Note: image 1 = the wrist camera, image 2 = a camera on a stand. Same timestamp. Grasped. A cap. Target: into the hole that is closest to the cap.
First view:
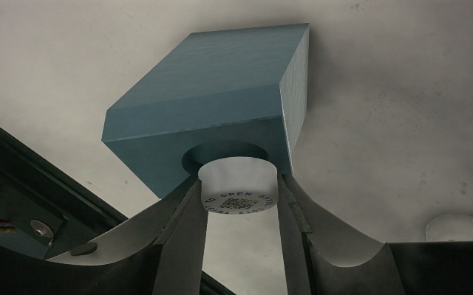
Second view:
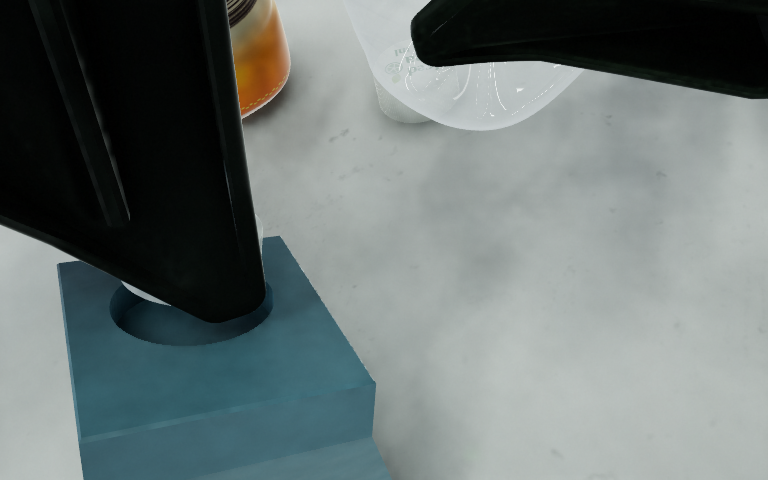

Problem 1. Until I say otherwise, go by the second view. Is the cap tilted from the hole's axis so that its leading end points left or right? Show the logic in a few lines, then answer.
Leading end at (190, 271)
10 mm back along its center line: (192, 230)
If it were straight, that would be at (188, 230)
The difference has a component of 3.6 px right
At about 4.82 px/mm, that's 3.6 / 4.82 = 0.7 mm
Its tail end leans asin(0.7 / 10) = 4° that way, so its leading end points left
Answer: left
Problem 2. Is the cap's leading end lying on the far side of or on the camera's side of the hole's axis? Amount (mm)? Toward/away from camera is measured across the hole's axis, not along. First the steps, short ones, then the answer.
The second view: leading end at (190, 271), hole at (193, 299)
The first view: leading end at (237, 173), hole at (225, 163)
Let g be the gap along the axis, d the offset away from the second view's camera, and s the offset to the right in the second view
s ≈ -0.3 mm
In the second view it looks 6.3 mm out along the axis: 0.85 g + 0.52 d = 6.3
In the first view it looks 4.4 mm across the axis (right is positive): 1.0 d + 0.05 s = 4.4
Solving: g = 4.7 mm, d = 4.4 mm
Answer: far side, 4.4 mm
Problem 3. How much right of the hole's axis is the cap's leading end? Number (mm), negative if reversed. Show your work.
Leading end at (190, 271), hole at (193, 299)
Gap along the axis ≈ 4.7 mm
Pushed straight in, it lands at (191, 289)
Its miss has a component of 1.4 px left
Scale that way ≈ 4.69 px/mm
Offset = 1.4 / 4.69 = 0.3 mm
Answer: -0.3
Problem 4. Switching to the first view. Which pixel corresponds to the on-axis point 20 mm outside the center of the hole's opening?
(226, 211)
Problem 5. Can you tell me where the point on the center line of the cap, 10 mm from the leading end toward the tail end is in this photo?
(238, 197)
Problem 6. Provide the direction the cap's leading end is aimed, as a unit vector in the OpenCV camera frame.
[-0.03, -0.90, 0.44]
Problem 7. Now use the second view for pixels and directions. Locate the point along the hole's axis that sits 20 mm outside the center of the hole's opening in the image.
(189, 216)
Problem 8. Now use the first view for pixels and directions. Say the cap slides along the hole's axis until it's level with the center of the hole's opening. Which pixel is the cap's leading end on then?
(237, 162)
